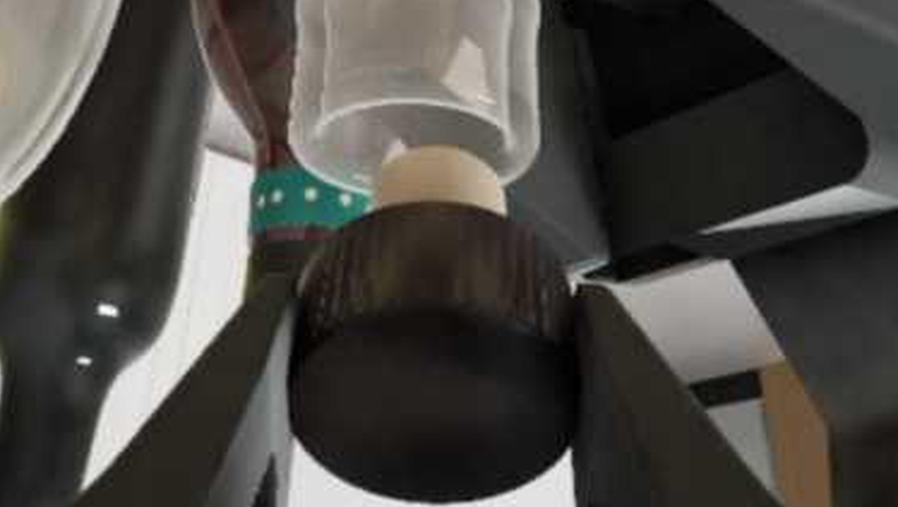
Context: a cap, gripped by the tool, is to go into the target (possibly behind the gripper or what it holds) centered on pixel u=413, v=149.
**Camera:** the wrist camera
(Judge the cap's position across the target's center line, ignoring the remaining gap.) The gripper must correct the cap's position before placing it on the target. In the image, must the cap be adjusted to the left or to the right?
To the left
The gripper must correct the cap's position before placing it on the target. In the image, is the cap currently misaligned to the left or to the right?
To the right
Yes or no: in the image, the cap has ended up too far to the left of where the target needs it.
No
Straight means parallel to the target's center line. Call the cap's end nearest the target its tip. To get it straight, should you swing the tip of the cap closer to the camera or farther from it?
closer
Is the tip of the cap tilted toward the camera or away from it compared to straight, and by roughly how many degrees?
Away from the camera, 23°
